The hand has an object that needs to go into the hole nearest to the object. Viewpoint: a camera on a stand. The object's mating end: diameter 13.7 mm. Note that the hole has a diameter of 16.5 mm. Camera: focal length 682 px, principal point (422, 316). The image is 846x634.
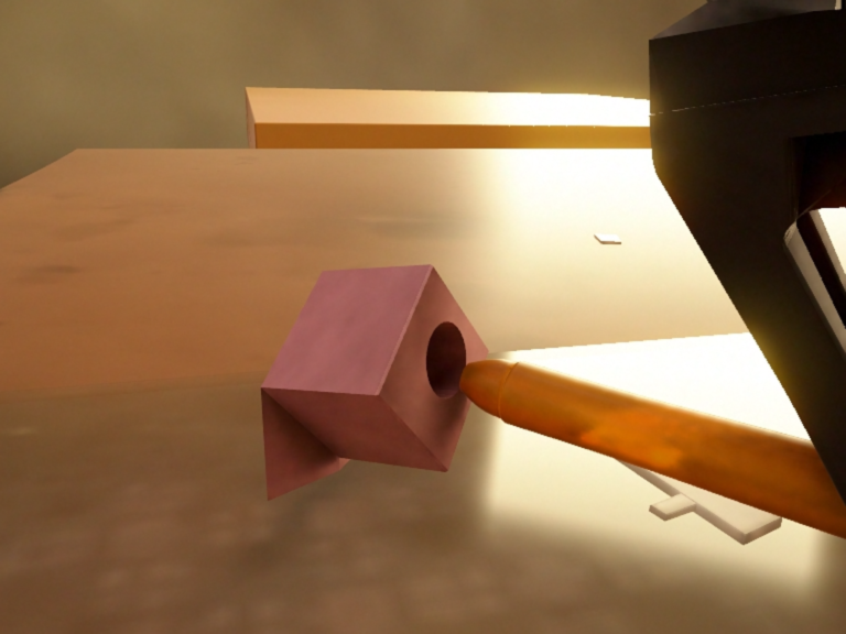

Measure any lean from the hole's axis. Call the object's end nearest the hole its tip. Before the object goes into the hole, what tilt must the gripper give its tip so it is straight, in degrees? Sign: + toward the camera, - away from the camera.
-6°
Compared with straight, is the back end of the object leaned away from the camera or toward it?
Away from the camera
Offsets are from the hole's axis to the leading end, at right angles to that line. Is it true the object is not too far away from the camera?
No
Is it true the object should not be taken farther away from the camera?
Yes
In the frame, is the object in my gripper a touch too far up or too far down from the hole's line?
down
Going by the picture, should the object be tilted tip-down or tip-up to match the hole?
tip-down
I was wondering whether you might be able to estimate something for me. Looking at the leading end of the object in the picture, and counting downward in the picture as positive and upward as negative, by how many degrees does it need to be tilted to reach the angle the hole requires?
+13°
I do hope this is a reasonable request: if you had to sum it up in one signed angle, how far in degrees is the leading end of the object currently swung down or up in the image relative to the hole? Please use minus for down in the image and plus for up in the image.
+13°
